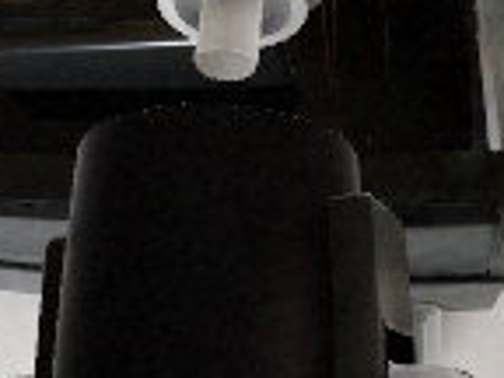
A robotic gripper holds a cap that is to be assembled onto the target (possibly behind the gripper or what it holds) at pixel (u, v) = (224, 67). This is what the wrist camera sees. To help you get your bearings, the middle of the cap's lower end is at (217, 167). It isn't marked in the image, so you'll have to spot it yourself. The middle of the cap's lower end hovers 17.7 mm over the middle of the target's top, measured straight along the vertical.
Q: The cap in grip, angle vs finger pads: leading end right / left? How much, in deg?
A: Right, 0.6°
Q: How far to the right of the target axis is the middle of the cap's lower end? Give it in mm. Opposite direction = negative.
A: 1
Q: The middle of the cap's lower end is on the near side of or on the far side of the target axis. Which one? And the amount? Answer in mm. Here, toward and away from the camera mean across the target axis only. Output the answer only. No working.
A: Far side, 6 mm
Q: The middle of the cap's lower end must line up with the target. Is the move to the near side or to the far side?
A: Near side
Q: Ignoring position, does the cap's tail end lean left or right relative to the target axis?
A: Right
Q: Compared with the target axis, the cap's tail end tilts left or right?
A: Right
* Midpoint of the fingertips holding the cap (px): (218, 220)
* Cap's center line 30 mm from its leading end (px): (211, 327)
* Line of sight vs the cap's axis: 67.8°
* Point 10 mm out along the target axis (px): (219, 114)
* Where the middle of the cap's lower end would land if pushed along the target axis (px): (226, 84)
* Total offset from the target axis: 6 mm
